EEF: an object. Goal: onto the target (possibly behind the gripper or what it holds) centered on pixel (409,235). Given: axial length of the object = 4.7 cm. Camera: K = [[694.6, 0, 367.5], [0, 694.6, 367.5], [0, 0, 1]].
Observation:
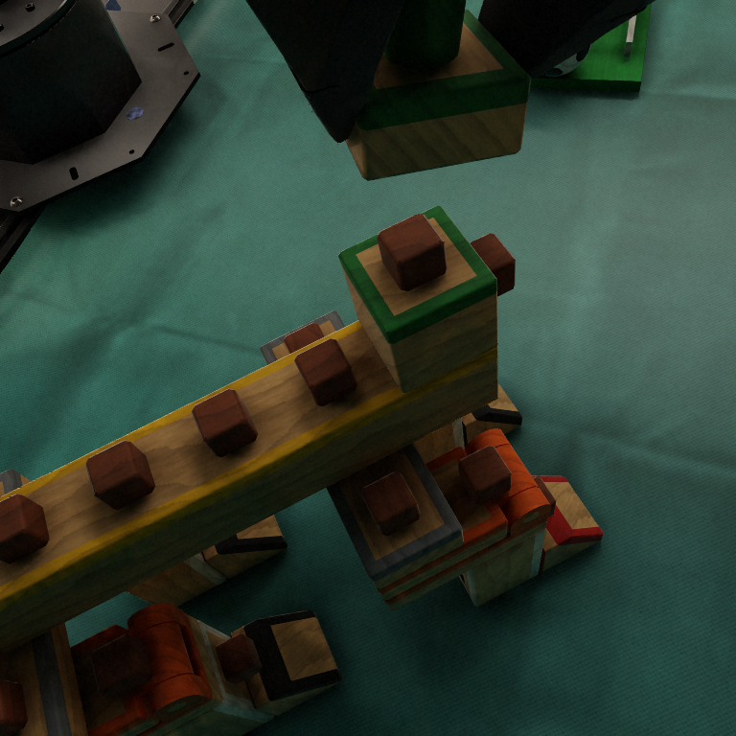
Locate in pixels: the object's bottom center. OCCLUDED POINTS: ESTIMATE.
(419, 129)
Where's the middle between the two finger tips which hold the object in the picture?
(415, 109)
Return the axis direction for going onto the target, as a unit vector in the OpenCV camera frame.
[0.16, 0.51, 0.85]
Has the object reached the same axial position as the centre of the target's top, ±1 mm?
No
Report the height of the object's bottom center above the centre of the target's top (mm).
33 mm
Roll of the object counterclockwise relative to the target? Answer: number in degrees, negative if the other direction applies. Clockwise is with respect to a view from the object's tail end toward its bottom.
-10
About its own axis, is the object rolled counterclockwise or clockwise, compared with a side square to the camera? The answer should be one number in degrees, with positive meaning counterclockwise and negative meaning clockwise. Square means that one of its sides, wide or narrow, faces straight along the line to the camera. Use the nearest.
18
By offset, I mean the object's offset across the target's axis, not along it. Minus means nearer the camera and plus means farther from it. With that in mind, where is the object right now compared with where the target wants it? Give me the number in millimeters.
-2 mm
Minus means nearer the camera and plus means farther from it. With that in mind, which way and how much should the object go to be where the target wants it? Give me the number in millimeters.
+2 mm
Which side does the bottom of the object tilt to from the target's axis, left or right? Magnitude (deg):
Left, 8°
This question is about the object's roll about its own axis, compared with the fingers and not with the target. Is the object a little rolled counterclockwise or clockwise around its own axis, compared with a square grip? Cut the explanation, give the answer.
Clockwise
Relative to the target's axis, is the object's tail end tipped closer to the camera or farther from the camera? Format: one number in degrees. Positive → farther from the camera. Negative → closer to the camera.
10
